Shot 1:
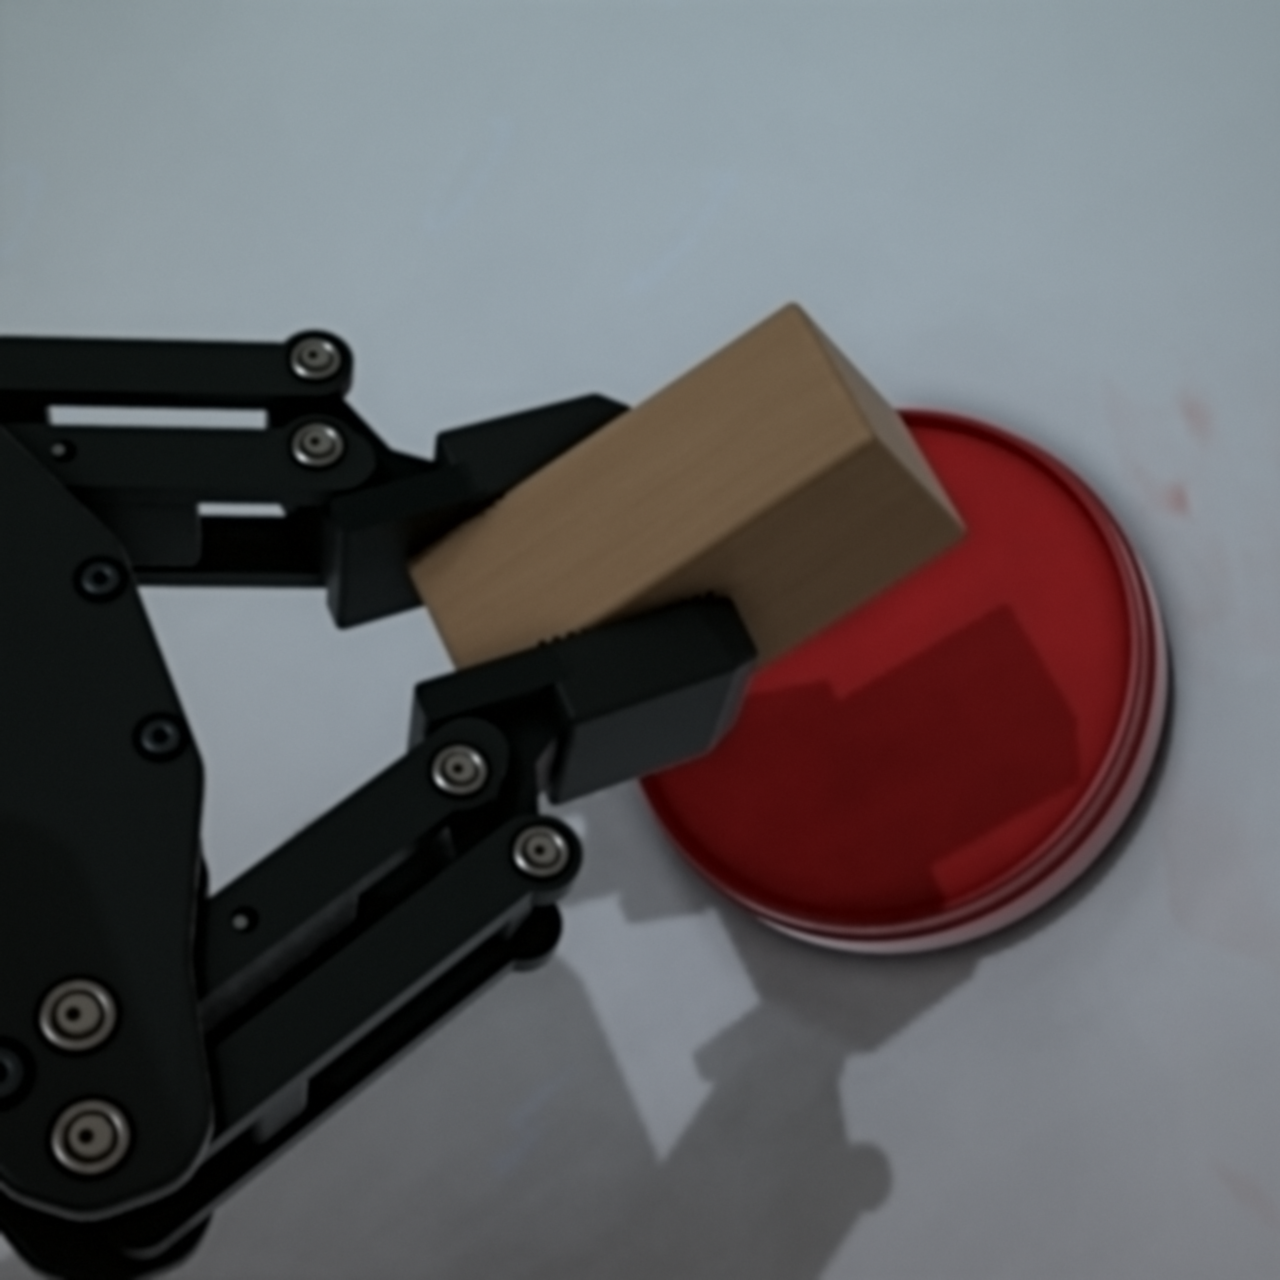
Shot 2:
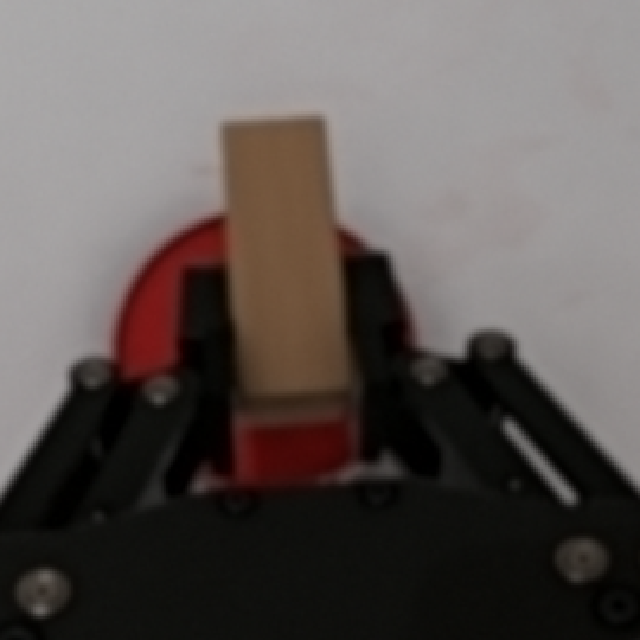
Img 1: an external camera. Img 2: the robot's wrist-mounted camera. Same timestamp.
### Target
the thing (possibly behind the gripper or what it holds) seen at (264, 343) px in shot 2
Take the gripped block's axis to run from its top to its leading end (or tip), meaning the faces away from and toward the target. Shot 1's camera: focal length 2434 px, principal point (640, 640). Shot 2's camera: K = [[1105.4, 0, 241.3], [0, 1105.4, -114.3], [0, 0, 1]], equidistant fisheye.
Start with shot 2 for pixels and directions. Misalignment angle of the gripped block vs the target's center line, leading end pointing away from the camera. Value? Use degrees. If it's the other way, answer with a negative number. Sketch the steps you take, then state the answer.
Leading end at (281, 299)
20 mm back along its center line: (283, 267)
If it were straight, that would be at (282, 262)
The difference has a component of 5.7 px nearer to the camera
At about 5.86 px/mm, that's 5.7 / 5.86 = 1.0 mm
Its top leans asin(1.0 / 20) = 3° that way, so its leading end points further from the camera
Answer: 3

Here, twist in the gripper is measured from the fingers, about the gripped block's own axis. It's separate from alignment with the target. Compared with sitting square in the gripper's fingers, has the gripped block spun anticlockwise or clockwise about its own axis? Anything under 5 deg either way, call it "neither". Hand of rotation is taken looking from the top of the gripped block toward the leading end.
neither

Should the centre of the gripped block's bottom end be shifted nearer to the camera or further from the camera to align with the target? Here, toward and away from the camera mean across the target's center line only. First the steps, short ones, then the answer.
Shot 2: leading end at (281, 299), target at (264, 343)
Shot 1: leading end at (748, 591), target at (870, 660)
Let g be the gap along the axis, d the offset away from shot 2's camera, and s the offset to the right in shot 2
s ≈ 3.3 mm
In shot 2 it looks 7.7 mm out along the axis: 0.27 g + 0.96 d - 0.03 s = 7.7
In shot 1 it looks 13.7 mm out along the axis: 0.4 g - 0.3 d - 0.87 s = 13.7
Solving: g = 39.2 mm, d = -2.9 mm
Answer: Further

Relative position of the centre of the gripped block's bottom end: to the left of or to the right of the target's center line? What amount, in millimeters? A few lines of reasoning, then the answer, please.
Leading end at (281, 299), target at (264, 343)
Gap along the axis ≈ 39.7 mm
Pushed straight on, it lands at (280, 356)
Its miss has a component of 15.9 px to the right
Scale that way ≈ 4.83 px/mm
Offset = 15.9 / 4.83 = 3.3 mm
Answer: Right, 3.3 mm
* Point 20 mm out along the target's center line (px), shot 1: (819, 609)
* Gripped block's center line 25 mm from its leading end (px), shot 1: (649, 516)
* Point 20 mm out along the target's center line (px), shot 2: (263, 316)
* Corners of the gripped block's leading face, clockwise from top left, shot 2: (226, 185), (318, 179), (342, 419), (241, 427)
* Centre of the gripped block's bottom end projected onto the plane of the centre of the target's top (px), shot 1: (859, 695)

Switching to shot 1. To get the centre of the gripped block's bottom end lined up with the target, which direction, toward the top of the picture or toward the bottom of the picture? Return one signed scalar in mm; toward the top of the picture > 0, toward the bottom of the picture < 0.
4.1

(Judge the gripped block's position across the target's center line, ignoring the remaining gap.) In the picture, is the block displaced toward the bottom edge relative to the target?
Yes

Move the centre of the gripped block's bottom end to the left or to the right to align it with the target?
Right

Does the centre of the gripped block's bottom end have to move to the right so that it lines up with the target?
Yes

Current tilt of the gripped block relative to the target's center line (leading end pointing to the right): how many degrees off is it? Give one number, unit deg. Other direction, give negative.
3

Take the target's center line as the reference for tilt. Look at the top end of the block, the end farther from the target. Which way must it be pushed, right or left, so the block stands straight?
Right
